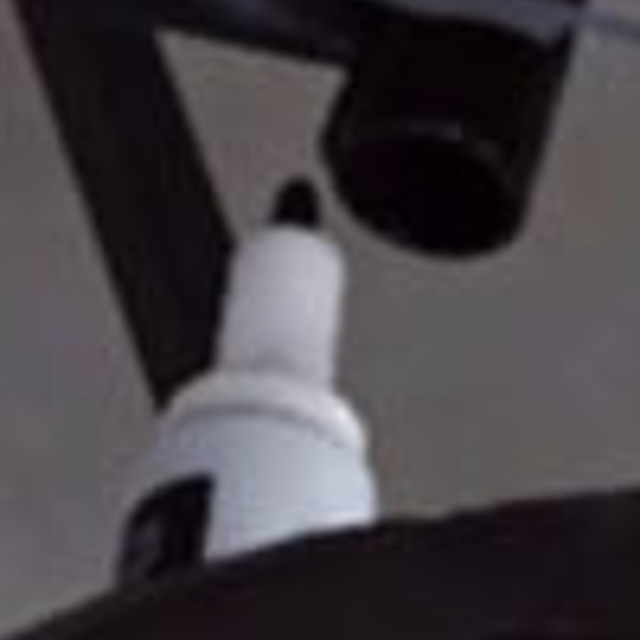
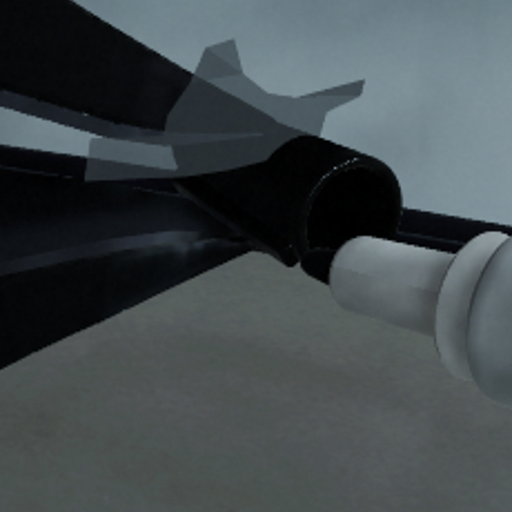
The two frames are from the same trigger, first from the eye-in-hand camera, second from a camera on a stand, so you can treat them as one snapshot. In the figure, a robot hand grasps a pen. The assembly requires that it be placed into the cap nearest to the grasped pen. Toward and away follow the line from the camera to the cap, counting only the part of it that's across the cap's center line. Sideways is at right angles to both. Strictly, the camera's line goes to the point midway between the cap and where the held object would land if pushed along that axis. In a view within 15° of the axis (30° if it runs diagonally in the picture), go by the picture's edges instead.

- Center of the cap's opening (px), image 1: x=426, y=192
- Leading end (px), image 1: x=300, y=182
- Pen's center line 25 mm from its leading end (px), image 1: x=259, y=462
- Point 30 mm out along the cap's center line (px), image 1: x=296, y=544
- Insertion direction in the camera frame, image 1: [0.31, -0.73, 0.61]
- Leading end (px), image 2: x=304, y=259
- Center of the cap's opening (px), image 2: x=353, y=220
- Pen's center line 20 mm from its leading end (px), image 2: x=456, y=299
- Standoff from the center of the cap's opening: 2.7 mm
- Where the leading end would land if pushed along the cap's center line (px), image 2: x=290, y=250
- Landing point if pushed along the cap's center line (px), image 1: x=312, y=153

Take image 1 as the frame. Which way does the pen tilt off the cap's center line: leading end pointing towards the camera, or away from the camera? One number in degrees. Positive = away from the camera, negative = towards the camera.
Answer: 8

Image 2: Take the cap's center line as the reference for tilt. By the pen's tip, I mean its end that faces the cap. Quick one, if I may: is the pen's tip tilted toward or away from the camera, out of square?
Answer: Toward
